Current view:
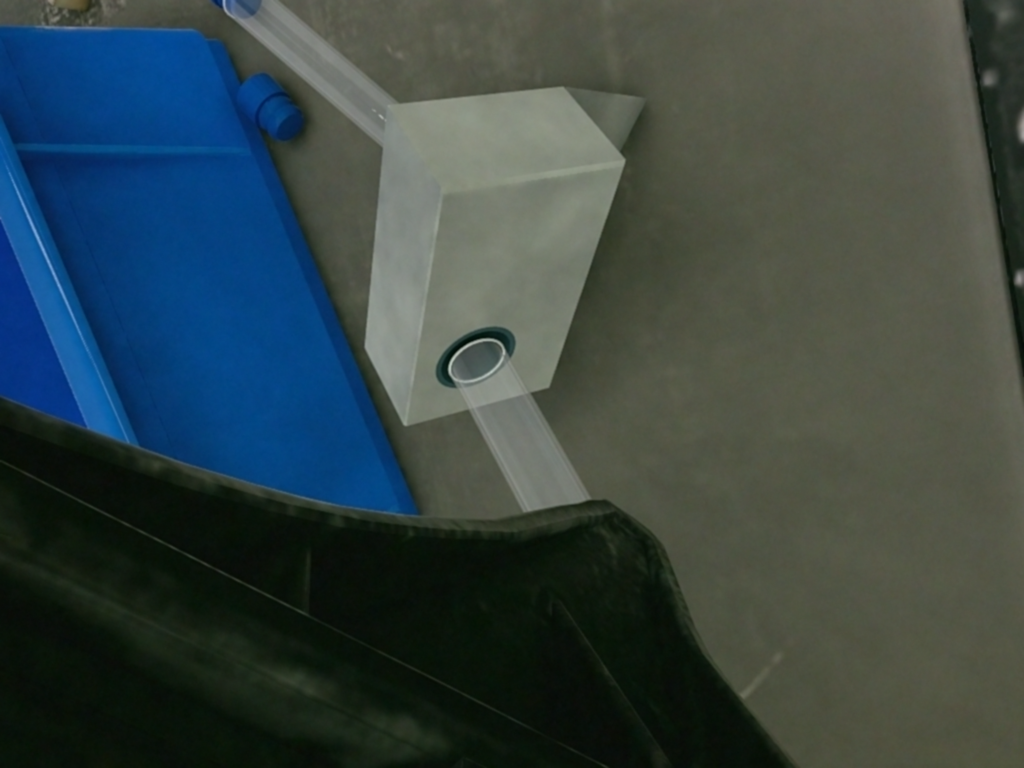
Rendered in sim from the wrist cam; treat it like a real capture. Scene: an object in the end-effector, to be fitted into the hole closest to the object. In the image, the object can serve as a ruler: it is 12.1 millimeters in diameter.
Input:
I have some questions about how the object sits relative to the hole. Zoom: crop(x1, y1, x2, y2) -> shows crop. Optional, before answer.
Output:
crop(370, 280, 610, 520)
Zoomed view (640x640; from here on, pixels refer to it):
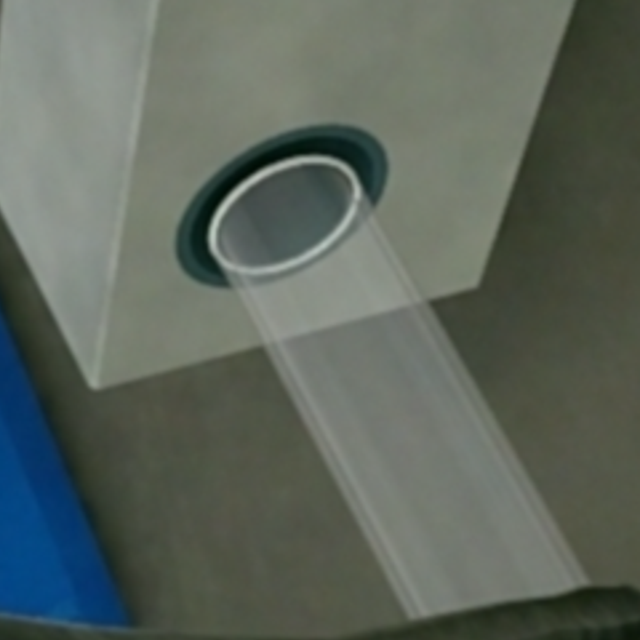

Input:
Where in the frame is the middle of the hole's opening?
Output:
[283, 208]

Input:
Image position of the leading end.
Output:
[284, 214]

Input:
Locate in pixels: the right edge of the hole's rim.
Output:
[370, 157]

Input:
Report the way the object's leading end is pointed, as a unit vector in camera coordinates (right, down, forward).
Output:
[-0.41, -0.72, 0.56]

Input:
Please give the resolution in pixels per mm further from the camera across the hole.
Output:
7.5

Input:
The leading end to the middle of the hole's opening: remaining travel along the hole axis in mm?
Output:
1 mm

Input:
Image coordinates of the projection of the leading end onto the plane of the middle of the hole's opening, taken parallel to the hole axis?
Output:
[279, 206]

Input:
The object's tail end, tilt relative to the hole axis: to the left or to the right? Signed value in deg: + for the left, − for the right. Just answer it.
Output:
1.2

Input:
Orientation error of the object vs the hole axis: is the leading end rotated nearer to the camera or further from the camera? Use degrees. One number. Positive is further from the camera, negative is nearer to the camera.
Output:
2.6

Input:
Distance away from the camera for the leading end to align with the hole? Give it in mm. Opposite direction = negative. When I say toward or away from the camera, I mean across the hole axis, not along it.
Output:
0

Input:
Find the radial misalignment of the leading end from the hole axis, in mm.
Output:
0
